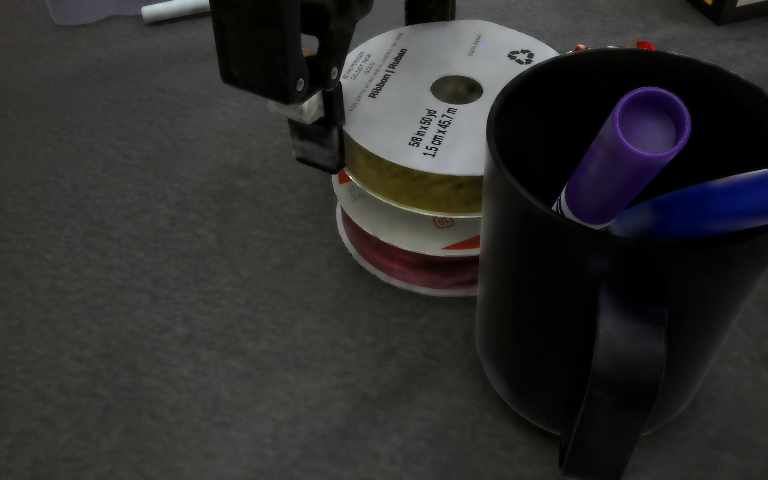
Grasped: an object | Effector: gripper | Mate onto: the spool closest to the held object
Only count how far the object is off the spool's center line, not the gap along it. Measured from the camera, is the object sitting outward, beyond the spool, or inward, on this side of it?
Outward

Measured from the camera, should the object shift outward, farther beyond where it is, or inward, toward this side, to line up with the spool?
Inward

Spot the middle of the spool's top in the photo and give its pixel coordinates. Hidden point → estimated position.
(449, 165)

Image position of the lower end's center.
(452, 132)

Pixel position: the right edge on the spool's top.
(571, 168)

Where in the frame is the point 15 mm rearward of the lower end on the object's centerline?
(455, 102)

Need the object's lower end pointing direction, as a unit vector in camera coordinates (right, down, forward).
[0.00, 0.68, 0.73]

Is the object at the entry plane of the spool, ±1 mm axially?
no

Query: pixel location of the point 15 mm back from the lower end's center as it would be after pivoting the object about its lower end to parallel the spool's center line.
(453, 102)

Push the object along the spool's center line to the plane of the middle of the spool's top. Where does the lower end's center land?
(451, 157)

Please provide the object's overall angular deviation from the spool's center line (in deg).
2°

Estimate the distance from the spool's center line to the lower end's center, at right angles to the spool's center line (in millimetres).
5.7 mm
